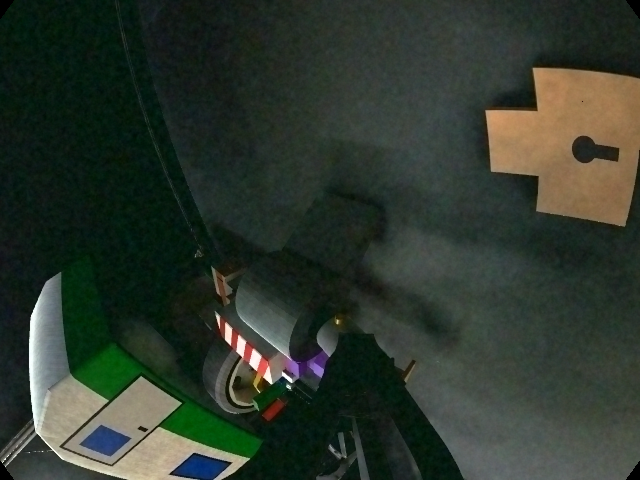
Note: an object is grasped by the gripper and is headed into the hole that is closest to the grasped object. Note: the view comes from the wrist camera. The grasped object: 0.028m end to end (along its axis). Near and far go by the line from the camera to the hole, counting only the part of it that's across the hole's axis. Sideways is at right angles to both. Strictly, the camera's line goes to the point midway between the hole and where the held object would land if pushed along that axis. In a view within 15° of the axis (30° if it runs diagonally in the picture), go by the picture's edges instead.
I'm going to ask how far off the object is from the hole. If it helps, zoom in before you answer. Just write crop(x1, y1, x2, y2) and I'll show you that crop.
crop(290, 260, 390, 360)
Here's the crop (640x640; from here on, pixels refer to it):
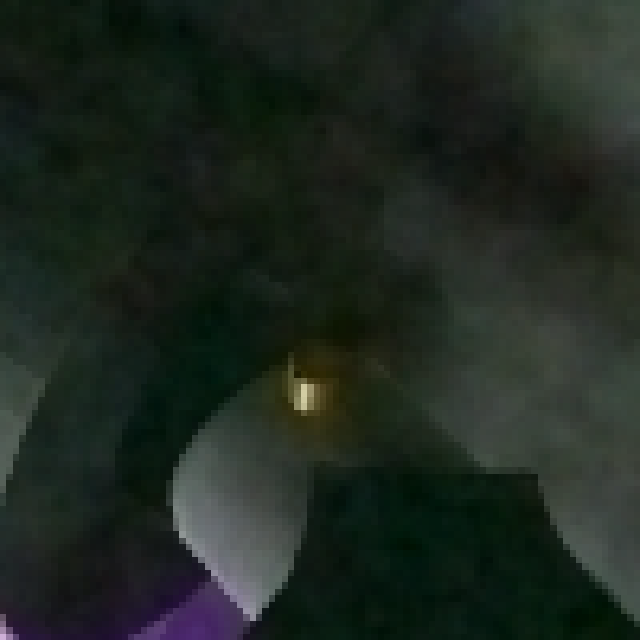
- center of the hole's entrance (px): (209, 406)
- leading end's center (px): (270, 439)
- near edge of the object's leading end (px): (215, 401)
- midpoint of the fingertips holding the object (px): (441, 579)
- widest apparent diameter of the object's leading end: 256 px
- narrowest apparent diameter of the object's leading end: 121 px
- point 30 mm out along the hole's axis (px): (544, 603)
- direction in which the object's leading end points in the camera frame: [-0.56, -0.46, 0.69]
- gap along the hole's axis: 0.57 cm
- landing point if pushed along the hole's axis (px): (210, 402)
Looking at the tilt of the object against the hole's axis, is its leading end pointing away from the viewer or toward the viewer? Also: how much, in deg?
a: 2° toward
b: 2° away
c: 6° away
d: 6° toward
c
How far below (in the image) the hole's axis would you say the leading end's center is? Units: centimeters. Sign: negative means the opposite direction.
-0.03
